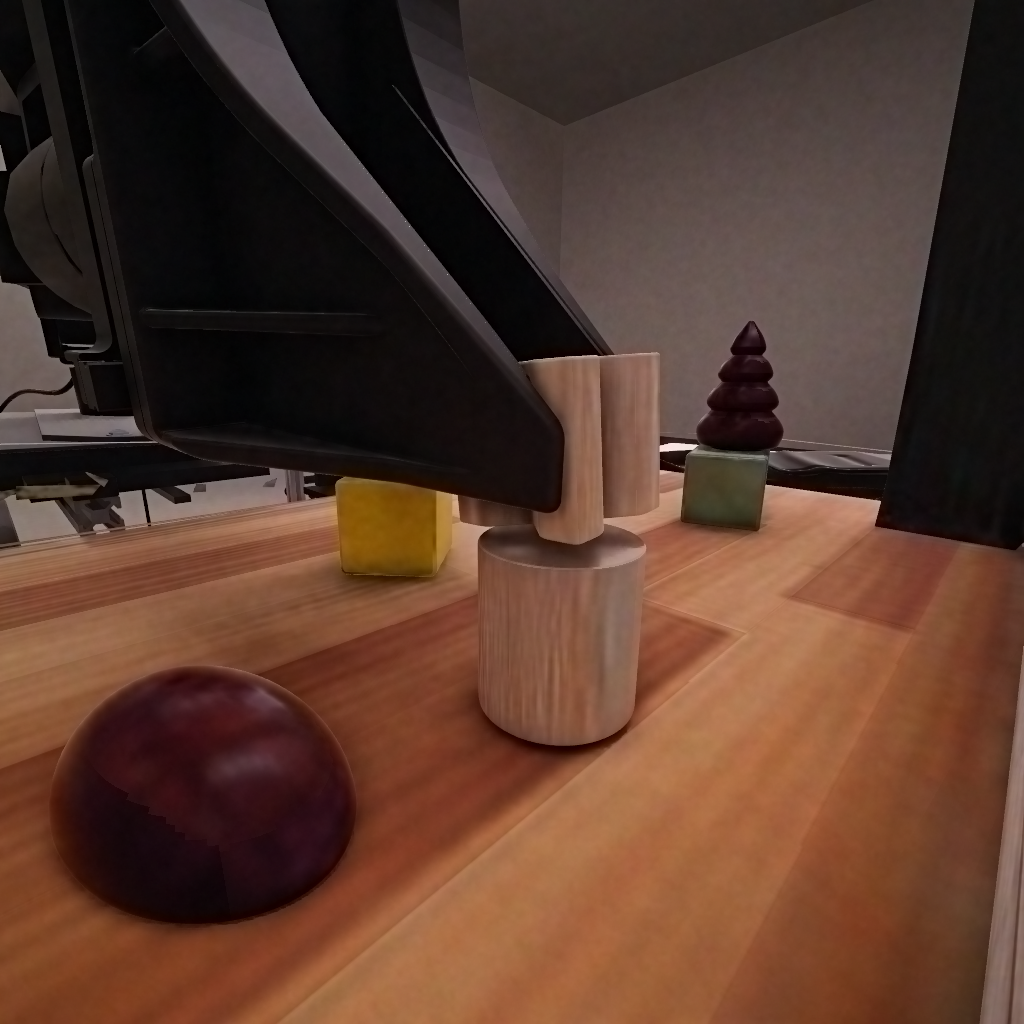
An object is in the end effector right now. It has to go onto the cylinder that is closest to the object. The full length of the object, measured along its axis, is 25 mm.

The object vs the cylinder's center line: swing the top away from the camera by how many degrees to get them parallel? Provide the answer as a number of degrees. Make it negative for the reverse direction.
1
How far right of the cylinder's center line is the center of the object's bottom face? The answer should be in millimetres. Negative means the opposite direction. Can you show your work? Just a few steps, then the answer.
Bottom at (560, 514), cylinder at (560, 539)
Gap along the axis ≈ 4.2 mm
Pushed straight on, it lands at (559, 538)
Its miss has a component of 1.8 px left
Scale that way ≈ 5.91 px/mm
Offset = 1.8 / 5.91 = 0.3 mm
Final answer: -0.3
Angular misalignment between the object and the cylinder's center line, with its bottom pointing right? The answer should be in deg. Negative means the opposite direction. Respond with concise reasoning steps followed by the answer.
Bottom at (560, 514)
20 mm back along its center line: (554, 392)
If it were straight, that would be at (564, 392)
The difference has a component of 9.7 px left
At about 6.32 px/mm, that's 9.7 / 6.32 = 1.5 mm
Its top leans asin(1.5 / 20) = 4° that way, so its bottom points right
Final answer: 4
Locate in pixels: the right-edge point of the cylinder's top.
(646, 542)
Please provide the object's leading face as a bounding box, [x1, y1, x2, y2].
[456, 492, 662, 546]
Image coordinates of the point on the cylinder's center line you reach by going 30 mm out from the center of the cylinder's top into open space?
(567, 354)
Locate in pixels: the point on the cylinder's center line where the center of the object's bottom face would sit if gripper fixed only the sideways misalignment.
(561, 515)
